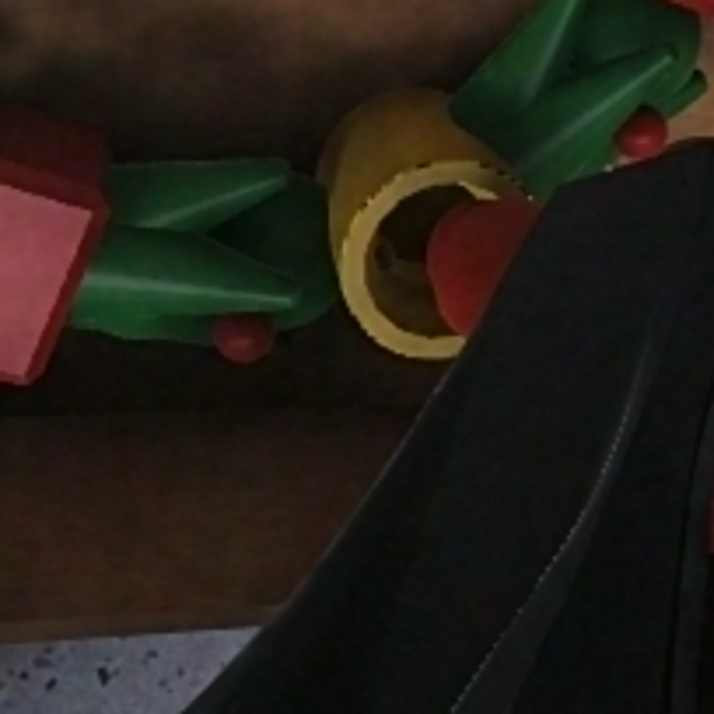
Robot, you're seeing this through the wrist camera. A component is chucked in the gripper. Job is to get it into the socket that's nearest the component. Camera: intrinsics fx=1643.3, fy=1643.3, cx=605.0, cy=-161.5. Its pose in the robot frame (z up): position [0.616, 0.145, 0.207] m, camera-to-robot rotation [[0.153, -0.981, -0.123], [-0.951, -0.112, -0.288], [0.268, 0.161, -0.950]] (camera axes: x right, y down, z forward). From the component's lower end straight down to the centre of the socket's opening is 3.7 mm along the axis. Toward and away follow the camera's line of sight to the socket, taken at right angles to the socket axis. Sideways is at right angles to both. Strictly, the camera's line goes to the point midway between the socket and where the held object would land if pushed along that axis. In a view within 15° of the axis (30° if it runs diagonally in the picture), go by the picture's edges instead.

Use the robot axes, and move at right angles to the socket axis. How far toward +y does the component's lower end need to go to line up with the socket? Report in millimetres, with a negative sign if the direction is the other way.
2

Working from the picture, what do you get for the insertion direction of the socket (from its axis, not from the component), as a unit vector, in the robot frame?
[0.00, 0.00, -1.00]

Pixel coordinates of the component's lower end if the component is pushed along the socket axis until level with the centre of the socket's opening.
[468, 237]

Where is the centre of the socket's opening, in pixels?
[445, 261]

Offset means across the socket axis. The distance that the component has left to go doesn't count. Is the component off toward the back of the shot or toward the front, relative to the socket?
Toward the front

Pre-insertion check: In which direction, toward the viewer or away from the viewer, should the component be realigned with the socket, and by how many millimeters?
Away from the viewer, 1 mm

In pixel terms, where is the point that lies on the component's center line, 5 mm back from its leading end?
[489, 260]

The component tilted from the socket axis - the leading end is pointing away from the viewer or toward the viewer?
Away

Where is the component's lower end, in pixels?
[474, 250]

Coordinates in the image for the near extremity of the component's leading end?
[452, 203]

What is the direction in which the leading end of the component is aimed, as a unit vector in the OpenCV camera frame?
[-0.39, 0.00, 0.92]

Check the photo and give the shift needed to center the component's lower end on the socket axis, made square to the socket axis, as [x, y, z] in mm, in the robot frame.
[-3.0, 2.2, 0.0]

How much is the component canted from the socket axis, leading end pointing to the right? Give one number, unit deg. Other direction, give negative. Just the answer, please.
-10.7

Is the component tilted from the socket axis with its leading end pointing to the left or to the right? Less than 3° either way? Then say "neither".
Left
